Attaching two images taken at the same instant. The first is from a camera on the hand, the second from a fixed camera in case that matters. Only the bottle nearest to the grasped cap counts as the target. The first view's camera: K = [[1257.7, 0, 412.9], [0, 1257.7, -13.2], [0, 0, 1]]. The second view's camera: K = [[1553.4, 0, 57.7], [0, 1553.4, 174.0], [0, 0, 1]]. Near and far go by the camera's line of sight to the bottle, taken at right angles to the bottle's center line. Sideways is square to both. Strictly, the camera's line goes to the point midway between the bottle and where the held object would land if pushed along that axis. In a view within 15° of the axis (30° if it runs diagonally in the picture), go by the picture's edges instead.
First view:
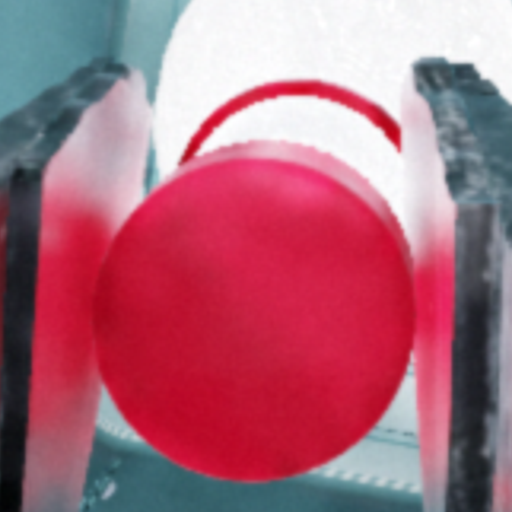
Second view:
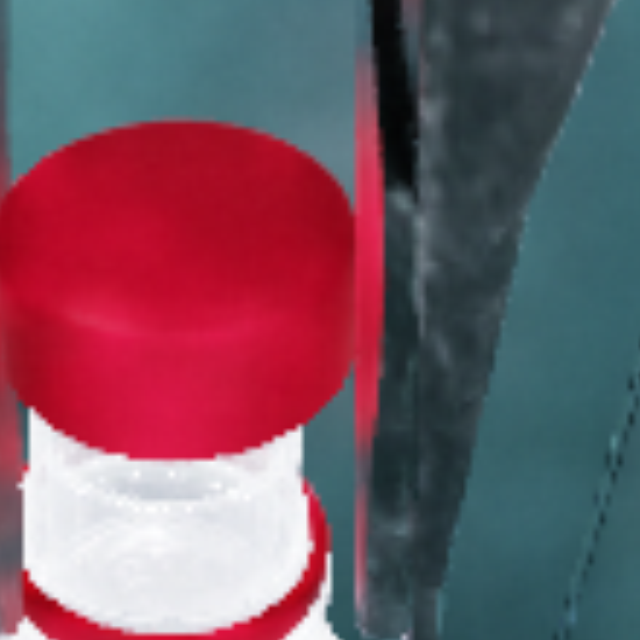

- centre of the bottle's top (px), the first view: (284, 243)
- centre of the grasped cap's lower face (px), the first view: (265, 288)
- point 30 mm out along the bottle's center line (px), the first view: (235, 349)
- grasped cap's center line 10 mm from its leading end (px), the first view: (256, 314)
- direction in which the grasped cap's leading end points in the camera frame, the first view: [-0.02, 0.00, 1.00]
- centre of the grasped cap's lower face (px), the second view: (177, 333)
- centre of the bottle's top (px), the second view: (164, 418)
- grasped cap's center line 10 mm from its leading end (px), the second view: (172, 246)
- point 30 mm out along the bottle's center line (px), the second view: (172, 128)
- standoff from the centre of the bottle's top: 8 mm
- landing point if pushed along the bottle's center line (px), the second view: (175, 401)
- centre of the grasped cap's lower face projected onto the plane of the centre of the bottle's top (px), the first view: (276, 265)
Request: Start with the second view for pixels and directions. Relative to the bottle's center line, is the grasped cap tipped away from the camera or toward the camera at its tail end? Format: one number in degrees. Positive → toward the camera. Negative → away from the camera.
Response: +6
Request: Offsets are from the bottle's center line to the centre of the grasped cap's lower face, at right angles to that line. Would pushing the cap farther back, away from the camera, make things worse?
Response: Yes
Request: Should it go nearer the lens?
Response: Yes
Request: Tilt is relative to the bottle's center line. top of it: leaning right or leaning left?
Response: left
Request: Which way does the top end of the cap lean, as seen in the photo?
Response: Left
